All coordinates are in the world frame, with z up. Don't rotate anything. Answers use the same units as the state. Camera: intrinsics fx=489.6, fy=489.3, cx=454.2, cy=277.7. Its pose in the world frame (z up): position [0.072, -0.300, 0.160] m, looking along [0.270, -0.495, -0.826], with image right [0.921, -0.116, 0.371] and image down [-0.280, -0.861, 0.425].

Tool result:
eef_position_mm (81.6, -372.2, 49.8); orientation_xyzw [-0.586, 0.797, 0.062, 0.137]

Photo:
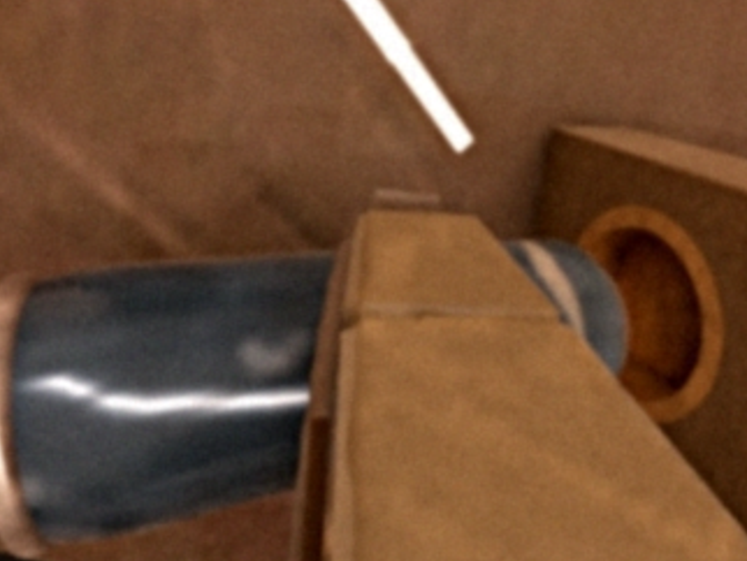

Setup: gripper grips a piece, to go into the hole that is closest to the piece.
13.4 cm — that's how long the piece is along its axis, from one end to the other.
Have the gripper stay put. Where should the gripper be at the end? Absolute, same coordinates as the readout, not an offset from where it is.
(81.6, -372.2, 49.8)
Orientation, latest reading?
[-0.586, 0.797, 0.062, 0.137]
